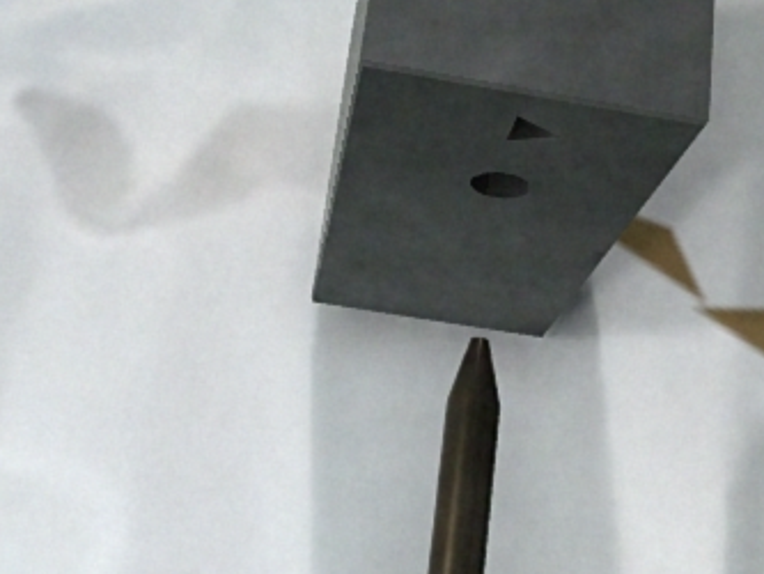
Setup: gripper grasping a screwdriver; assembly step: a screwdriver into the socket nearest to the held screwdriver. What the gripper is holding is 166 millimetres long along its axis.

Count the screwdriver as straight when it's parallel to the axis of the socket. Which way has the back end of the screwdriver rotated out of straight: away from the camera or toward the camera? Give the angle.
Away from the camera, 2.8°
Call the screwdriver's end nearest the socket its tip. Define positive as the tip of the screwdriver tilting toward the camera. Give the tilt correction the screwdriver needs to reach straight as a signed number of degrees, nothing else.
-2.8
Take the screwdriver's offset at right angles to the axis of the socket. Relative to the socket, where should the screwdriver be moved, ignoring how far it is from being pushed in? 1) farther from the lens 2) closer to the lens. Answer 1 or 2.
2
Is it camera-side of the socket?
No.
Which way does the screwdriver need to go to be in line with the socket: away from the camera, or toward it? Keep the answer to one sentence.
It needs to go toward the camera.
